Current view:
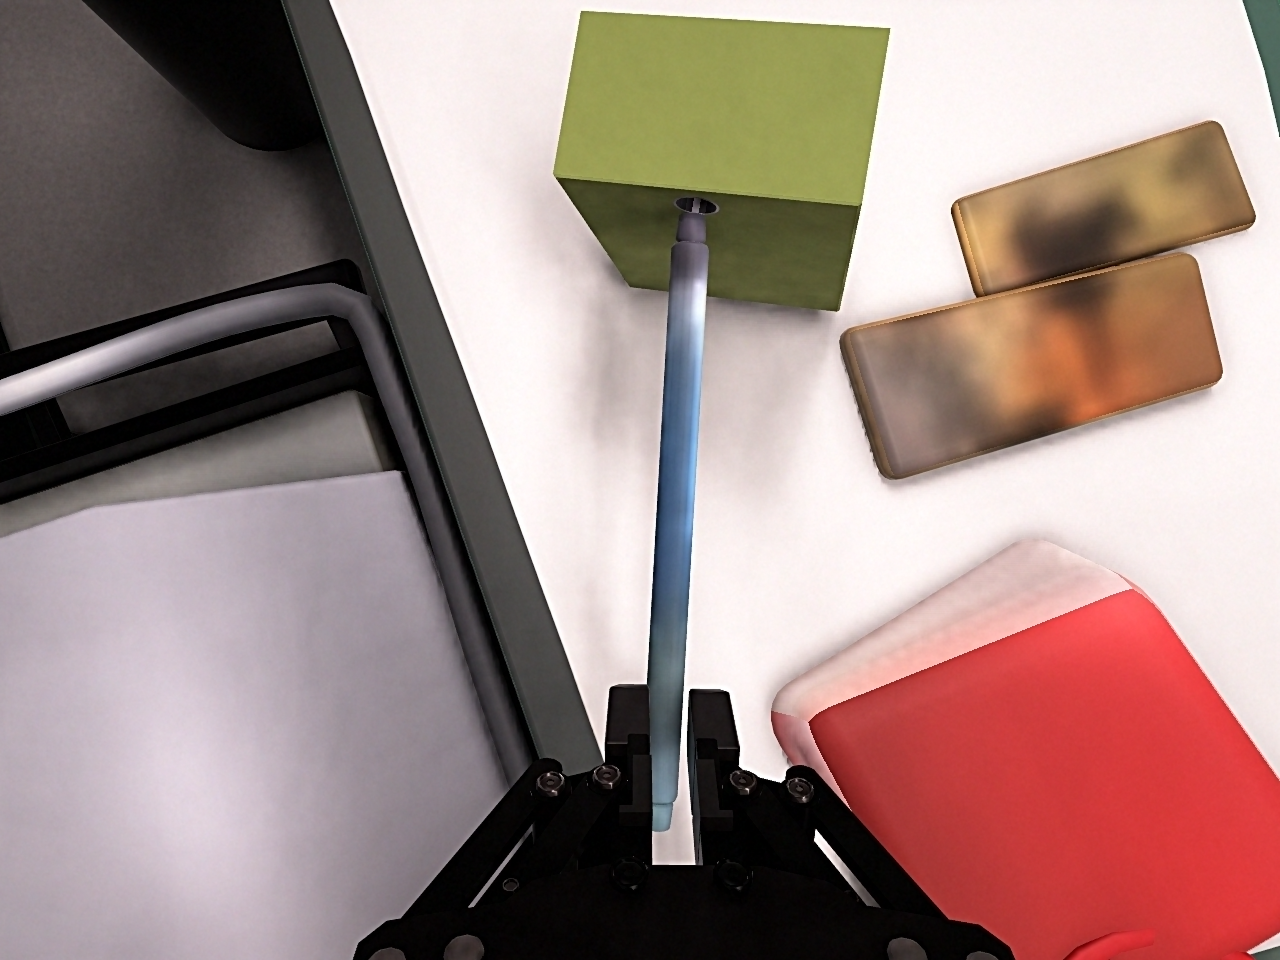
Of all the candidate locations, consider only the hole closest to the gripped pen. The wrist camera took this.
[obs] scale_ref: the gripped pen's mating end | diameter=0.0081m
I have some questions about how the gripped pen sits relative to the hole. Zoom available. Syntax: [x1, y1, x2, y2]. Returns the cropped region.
[610, 130, 830, 350]
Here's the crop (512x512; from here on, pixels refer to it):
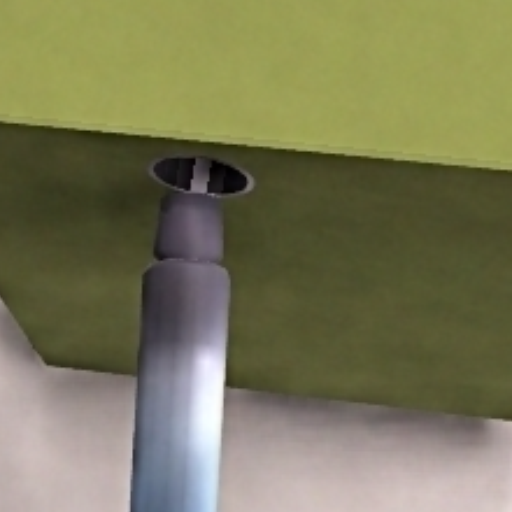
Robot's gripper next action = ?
Swing the gripped pen's tail end 6° left and 3° to the near side, pivoting on its leading end. Shift the gripped pen 0.5 mm right. Then push it straight in.
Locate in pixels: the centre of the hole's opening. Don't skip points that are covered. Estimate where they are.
[200, 176]
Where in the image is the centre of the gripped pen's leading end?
[191, 201]
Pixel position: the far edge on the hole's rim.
[197, 192]
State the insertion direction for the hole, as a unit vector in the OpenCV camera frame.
[0.17, -0.99, 0.03]
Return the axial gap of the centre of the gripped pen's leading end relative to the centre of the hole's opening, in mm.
2.3
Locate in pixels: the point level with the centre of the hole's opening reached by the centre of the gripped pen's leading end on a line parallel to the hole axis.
[195, 176]
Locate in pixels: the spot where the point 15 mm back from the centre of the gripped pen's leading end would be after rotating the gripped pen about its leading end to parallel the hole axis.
[164, 361]
